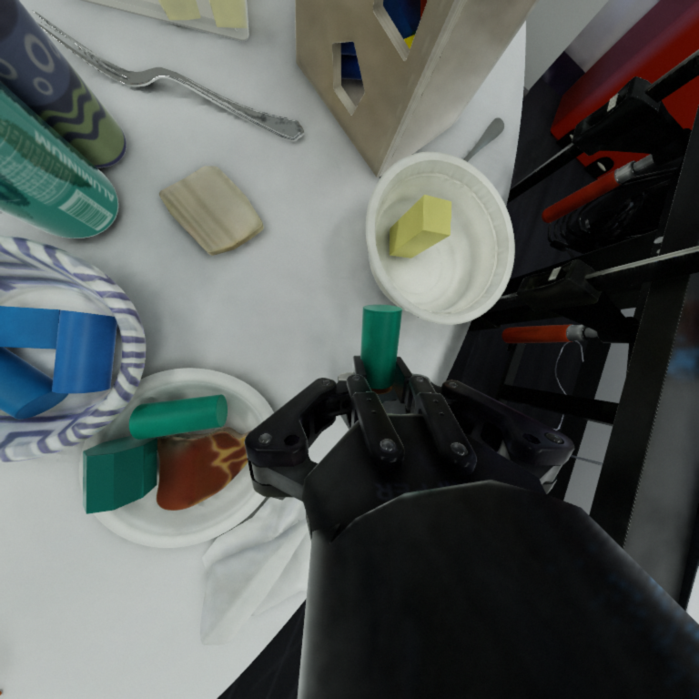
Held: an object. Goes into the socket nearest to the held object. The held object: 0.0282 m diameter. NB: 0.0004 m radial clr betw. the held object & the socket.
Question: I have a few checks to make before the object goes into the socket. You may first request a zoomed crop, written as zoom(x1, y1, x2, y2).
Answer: zoom(290, 270, 440, 420)
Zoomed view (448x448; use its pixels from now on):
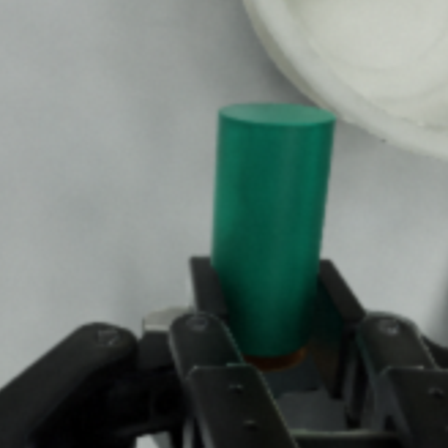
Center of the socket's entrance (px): (250, 345)
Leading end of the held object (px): (258, 329)
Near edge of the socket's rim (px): (248, 370)
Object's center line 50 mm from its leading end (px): (272, 151)
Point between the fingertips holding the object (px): (256, 286)
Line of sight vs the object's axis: 60°
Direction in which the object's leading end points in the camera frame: [-0.02, 0.93, 0.37]
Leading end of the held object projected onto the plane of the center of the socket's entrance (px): (257, 346)
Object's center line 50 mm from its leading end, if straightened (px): (268, 147)
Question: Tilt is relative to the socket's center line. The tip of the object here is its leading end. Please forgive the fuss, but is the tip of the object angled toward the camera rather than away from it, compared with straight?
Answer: No
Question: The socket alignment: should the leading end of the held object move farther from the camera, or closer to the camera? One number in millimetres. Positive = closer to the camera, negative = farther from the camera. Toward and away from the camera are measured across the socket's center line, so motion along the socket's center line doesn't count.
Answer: 0
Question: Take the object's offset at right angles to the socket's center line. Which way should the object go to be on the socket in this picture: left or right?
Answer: left
